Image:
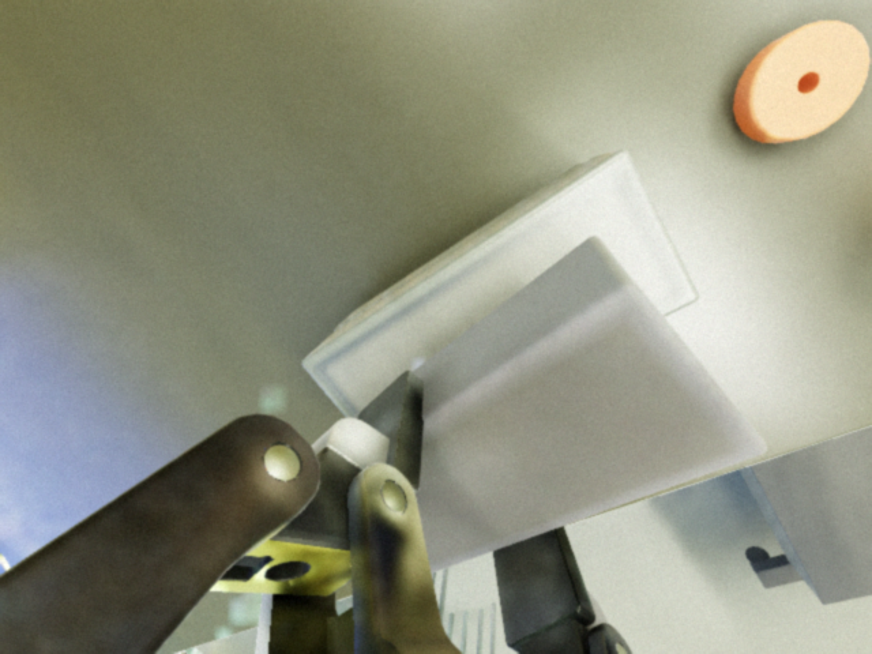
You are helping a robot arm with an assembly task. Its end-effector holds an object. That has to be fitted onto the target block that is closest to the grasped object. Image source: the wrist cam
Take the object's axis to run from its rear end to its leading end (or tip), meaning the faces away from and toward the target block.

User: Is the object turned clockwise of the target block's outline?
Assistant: No.
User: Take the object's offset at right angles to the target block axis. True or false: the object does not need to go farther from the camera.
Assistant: True
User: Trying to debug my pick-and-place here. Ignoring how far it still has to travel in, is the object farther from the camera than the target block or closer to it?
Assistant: Farther
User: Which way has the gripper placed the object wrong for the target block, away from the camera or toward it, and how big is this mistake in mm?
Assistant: Away from the camera, 24.7 mm.
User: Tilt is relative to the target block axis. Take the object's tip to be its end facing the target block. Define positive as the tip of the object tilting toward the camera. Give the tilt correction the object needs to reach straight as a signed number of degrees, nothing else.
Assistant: -10
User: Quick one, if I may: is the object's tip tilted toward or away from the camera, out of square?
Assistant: Toward
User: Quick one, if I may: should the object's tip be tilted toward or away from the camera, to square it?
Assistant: Away
